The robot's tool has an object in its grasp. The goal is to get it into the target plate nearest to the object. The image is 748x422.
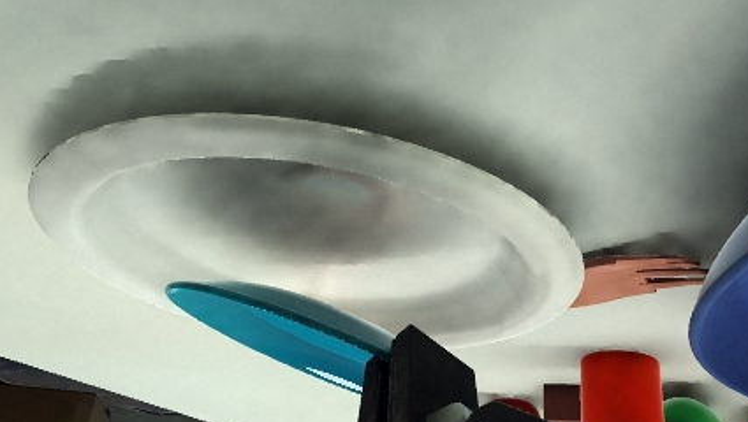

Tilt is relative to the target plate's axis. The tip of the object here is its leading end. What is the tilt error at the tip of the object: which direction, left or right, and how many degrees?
Right, 14°

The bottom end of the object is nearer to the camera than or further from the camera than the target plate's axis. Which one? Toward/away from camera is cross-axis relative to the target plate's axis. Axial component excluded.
Nearer

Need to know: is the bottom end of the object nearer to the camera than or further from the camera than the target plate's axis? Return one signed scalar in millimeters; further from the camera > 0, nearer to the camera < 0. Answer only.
-16.7

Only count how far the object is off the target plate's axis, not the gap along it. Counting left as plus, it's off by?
-11.4 mm

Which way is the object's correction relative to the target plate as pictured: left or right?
Left

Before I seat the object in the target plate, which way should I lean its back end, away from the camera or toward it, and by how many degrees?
Toward the camera, by 7 degrees.

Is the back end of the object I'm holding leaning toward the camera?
No.

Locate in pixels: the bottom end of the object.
(331, 327)

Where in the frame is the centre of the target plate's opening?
(303, 275)

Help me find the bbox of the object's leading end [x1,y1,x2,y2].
[225, 276, 440, 373]

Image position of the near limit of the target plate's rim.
(313, 165)

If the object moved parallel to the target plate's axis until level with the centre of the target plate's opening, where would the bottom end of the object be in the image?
(341, 261)
